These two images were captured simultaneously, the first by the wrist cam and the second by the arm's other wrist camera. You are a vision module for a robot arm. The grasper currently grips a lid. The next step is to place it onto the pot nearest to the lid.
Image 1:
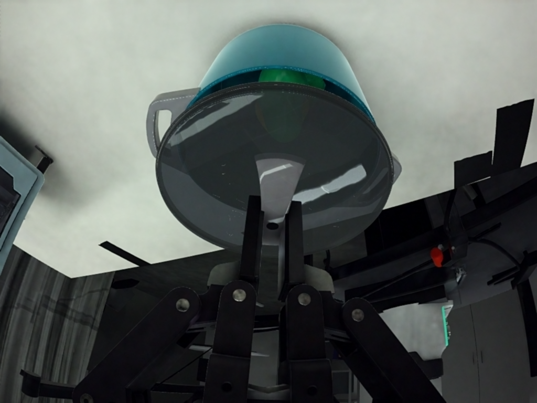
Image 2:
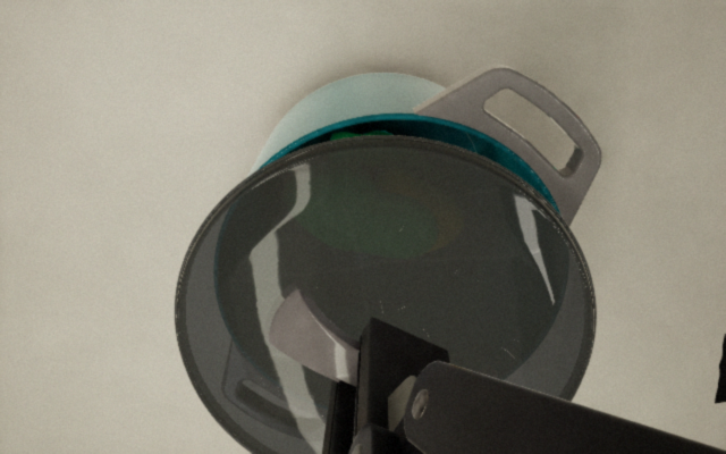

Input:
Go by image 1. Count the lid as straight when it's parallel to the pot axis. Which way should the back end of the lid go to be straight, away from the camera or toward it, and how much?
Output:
Away from the camera, 4 degrees.
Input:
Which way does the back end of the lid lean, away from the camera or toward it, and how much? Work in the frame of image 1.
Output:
Toward the camera, 4 degrees.
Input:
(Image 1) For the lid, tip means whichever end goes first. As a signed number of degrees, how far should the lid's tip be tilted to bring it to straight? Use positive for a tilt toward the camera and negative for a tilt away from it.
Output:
+4°
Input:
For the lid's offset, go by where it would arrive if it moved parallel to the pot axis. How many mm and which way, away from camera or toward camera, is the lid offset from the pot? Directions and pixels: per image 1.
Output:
5 mm toward the camera.
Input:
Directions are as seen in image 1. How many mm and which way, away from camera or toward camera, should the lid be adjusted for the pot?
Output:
5 mm away from the camera.
